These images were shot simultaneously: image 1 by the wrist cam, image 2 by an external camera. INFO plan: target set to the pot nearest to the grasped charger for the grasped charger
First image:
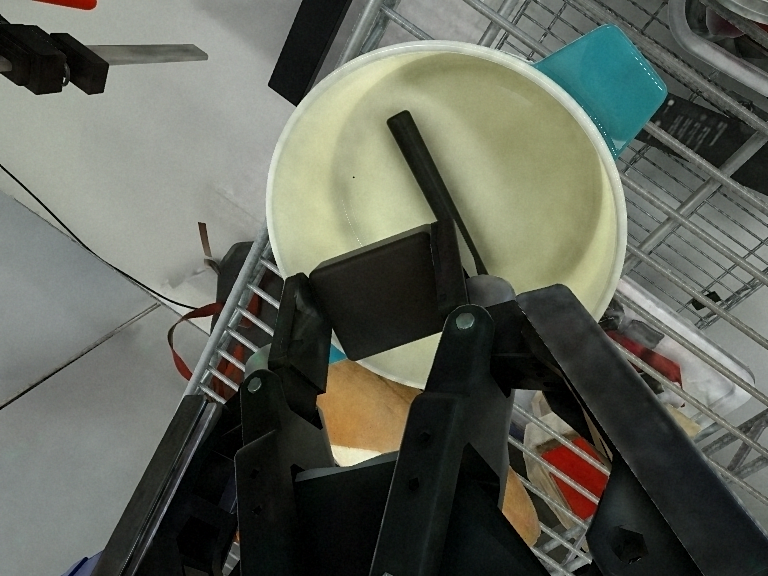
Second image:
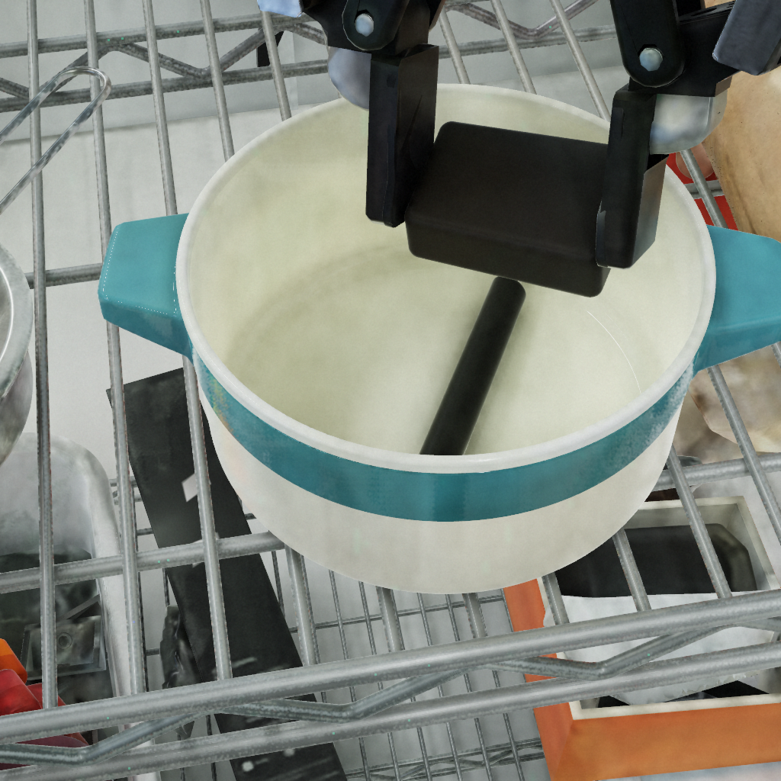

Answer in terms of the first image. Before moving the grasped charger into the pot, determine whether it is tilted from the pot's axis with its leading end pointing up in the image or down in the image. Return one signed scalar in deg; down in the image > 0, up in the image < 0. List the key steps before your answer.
Leading end at [395, 285]
10 mm back along its center line: [387, 295]
If it were straight, that would be at [386, 297]
The difference has a component of 2.1 px up in the image
At about 2.61 px/mm, that's 2.1 / 2.61 = 0.8 mm
Its tail end leans asin(0.8 / 10) = 5° that way, so its leading end points down in the image
=> 5
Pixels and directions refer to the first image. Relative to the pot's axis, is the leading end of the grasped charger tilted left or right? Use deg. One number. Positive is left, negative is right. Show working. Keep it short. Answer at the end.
Leading end at [395, 285]
10 mm back along its center line: [387, 295]
If it were straight, that would be at [386, 297]
The difference has a component of 1.3 px right
At about 2.86 px/mm, that's 1.3 / 2.86 = 0.5 mm
Its tail end leans asin(0.5 / 10) = 3° that way, so its leading end points left
=> 3
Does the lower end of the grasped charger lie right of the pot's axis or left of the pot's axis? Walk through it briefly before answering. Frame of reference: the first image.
Leading end at [395, 285], pot at [425, 244]
Gap along the axis ≈ 4.5 mm
Pushed straight in, it lands at [398, 279]
Its miss has a component of 25.5 px left
Scale that way ≈ 2.76 px/mm
Offset = 25.5 / 2.76 = 9.2 mm
=> Left
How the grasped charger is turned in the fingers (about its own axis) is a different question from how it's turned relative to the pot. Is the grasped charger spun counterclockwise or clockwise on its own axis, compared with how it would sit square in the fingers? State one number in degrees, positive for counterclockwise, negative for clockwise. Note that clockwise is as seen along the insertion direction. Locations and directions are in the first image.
1
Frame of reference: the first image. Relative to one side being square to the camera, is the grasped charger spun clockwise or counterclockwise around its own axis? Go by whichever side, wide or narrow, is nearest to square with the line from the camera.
Clockwise
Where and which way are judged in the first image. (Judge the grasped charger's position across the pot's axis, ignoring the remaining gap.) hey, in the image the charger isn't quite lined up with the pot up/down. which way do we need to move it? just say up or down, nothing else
up
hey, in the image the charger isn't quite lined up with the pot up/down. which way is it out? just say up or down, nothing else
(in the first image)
down
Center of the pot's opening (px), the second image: [446, 250]
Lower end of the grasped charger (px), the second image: [521, 227]
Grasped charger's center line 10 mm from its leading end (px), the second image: [520, 195]
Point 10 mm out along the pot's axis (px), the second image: [447, 218]
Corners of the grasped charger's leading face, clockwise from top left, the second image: [452, 159], [642, 195], [598, 302], [399, 260]
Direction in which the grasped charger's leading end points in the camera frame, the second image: [0.10, 0.63, 0.77]
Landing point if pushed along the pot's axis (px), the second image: [520, 241]
